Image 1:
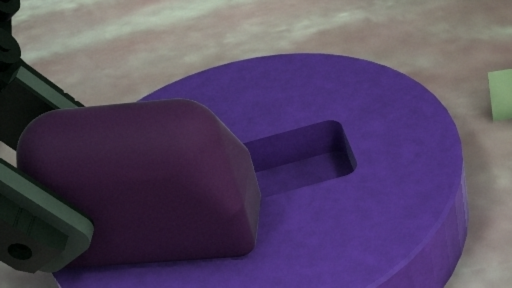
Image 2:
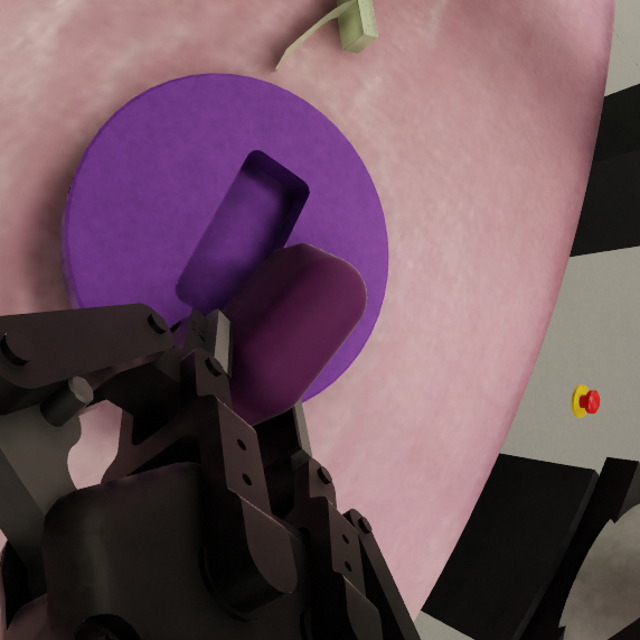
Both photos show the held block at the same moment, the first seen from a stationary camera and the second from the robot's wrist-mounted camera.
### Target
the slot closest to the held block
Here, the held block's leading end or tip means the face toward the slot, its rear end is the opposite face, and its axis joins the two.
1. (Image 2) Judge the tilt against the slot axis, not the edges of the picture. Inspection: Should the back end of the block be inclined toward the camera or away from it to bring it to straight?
The back end should be inclined 3° toward the camera.
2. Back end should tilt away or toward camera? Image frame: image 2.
toward
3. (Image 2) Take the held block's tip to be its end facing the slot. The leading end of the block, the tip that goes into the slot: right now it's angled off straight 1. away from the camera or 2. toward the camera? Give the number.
2
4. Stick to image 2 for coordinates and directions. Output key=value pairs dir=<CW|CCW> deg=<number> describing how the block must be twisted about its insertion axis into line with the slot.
dir=CCW deg=14
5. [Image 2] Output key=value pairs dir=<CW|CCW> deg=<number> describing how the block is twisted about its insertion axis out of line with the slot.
dir=CW deg=14
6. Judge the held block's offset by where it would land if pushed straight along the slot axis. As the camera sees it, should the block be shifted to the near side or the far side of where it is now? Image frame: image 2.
the far side
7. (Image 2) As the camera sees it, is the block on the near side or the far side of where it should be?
the near side
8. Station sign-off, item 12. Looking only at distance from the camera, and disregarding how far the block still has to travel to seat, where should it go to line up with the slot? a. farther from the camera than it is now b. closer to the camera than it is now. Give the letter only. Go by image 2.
a
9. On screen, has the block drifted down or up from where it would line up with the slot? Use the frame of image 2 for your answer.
Down
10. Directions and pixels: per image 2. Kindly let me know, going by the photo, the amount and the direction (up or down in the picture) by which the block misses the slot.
Down, 33.8 mm
